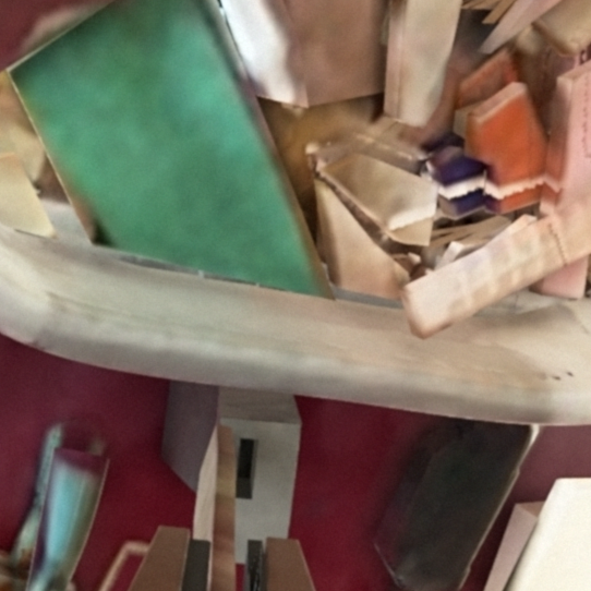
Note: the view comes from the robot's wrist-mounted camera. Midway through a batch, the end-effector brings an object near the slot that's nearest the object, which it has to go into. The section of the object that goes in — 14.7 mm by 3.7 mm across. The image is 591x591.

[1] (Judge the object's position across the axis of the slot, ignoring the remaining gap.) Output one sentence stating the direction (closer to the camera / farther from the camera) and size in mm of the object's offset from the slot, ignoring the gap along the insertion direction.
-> The object is 7.1 mm closer to the camera.
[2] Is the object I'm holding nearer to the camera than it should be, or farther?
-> It's nearer than it should be.
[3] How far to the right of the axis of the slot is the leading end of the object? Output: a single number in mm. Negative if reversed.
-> -7.0
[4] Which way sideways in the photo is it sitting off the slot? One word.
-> left
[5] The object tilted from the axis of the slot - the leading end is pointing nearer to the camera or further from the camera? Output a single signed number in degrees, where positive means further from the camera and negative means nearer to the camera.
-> +1
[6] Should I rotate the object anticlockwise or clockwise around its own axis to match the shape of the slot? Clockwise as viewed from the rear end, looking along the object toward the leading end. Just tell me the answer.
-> Anticlockwise
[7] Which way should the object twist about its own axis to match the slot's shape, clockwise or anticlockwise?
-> Anticlockwise
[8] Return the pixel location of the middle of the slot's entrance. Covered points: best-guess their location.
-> (246,469)
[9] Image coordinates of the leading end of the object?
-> (215,449)
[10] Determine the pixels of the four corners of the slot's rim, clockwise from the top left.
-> (240,437), (258,439), (252,499), (234,498)
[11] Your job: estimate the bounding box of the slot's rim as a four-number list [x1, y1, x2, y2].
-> [234, 437, 258, 499]
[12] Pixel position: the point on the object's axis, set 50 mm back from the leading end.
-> (214,527)
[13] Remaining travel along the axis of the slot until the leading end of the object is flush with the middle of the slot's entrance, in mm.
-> 6.7 mm
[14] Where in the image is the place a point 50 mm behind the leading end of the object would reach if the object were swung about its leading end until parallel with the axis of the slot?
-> (214,531)
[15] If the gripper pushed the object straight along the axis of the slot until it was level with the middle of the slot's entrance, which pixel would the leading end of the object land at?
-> (216,441)
